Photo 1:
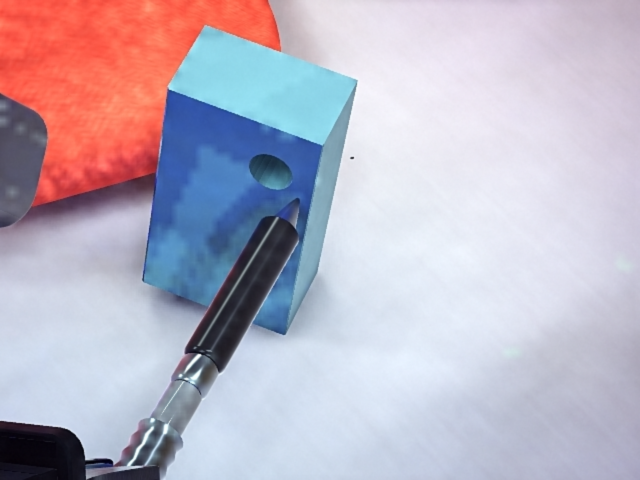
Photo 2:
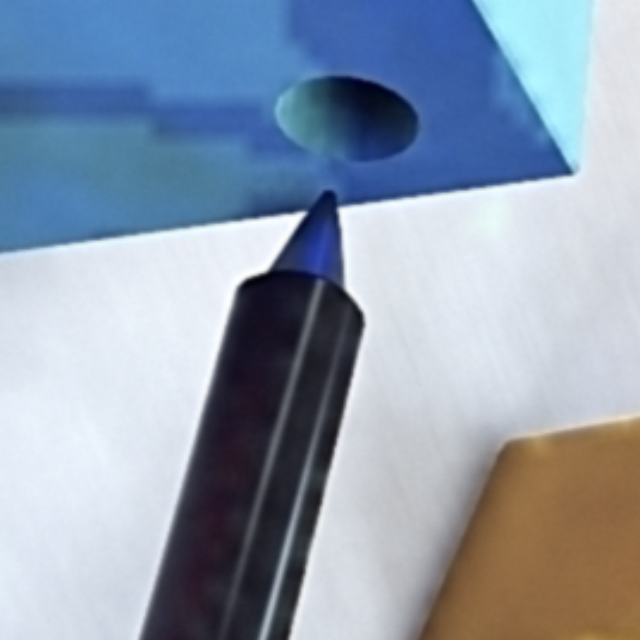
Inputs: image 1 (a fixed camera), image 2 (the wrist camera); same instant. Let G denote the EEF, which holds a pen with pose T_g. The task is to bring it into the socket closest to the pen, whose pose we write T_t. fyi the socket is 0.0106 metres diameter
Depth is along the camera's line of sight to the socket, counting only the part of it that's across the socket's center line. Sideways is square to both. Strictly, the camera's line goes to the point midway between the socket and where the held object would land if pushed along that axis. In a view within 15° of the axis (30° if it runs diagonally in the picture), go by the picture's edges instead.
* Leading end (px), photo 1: [297, 199]
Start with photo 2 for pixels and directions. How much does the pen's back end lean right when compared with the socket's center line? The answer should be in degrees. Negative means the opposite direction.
-5
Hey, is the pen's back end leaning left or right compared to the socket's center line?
Left
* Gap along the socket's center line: 0.8 mm
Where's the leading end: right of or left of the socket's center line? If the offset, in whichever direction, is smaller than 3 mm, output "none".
none
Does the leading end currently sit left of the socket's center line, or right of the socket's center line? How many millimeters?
Left, 0.5 mm
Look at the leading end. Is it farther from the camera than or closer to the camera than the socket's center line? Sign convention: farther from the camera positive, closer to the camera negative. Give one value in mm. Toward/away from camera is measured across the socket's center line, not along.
8.9
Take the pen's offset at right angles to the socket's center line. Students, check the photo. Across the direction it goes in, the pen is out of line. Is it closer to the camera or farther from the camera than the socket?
Farther
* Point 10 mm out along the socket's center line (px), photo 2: [330, 232]
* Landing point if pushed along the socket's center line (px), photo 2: [330, 185]
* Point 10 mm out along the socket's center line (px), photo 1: [254, 200]
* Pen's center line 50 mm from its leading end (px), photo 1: [205, 357]
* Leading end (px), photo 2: [329, 193]
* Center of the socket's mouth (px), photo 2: [347, 119]
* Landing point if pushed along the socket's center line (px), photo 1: [299, 197]
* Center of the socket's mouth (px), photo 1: [270, 171]
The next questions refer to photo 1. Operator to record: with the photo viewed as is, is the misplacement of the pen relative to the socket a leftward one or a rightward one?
Rightward
